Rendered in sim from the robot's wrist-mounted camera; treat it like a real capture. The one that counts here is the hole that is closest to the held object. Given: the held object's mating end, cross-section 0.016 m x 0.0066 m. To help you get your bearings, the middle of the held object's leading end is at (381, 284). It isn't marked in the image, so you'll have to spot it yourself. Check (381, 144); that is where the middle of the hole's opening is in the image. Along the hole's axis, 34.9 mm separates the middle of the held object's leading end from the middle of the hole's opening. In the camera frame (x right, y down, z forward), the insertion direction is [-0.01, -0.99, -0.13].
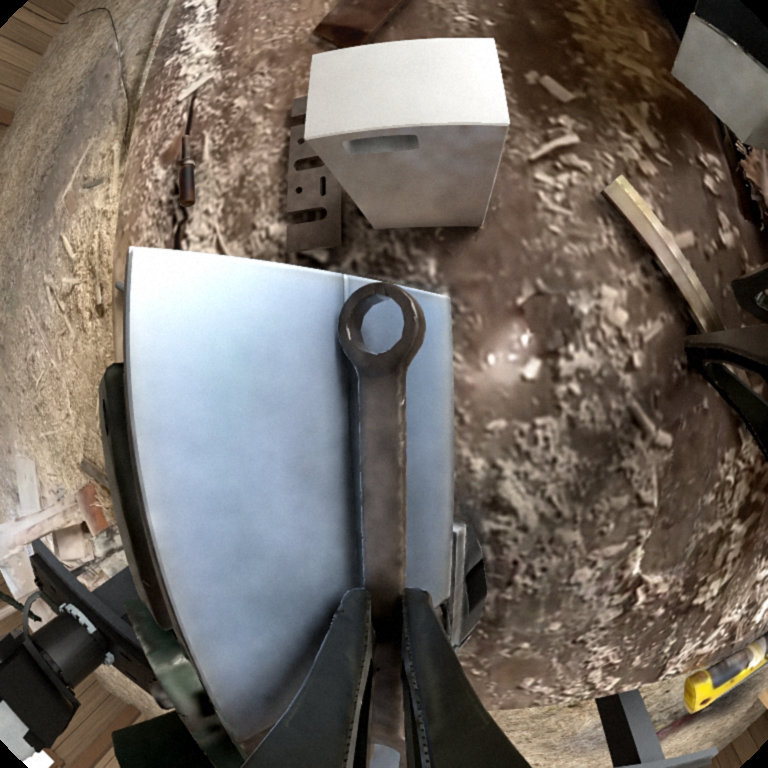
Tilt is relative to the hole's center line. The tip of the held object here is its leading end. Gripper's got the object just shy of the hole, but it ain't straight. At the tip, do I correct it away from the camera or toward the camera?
Toward
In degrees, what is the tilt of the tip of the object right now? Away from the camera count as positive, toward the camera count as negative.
+6.9°
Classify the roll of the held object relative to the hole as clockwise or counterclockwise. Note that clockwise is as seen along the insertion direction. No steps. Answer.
Counterclockwise
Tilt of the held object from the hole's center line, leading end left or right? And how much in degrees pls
0.8° right
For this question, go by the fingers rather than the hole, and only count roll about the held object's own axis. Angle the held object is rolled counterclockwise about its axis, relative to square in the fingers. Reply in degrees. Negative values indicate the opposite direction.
+21.6
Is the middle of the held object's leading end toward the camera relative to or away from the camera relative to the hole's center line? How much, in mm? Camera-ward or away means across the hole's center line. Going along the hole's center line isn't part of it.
8.2 mm toward
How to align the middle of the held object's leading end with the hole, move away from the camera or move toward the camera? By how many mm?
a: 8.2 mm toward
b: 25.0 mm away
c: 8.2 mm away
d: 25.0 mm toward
c
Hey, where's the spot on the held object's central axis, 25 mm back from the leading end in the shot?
(380, 418)
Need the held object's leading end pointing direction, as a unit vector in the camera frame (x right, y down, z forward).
[0.01, -1.00, -0.01]
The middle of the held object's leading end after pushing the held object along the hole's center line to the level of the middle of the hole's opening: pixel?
(380, 126)
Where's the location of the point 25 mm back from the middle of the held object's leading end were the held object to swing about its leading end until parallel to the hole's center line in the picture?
(382, 415)
